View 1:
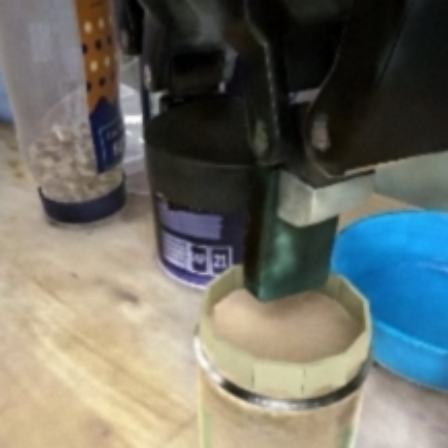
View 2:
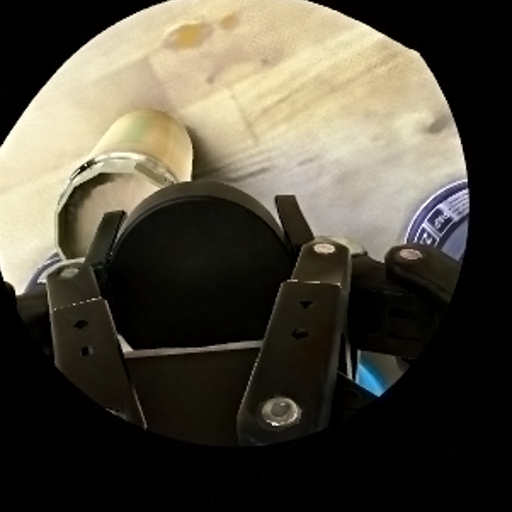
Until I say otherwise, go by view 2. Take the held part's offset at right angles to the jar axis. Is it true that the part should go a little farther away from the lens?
Yes
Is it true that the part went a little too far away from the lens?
No
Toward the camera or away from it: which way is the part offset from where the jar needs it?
Toward
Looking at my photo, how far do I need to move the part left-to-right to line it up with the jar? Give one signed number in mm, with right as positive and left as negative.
-27.5 mm
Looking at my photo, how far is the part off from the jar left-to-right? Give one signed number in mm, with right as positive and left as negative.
+27.5 mm
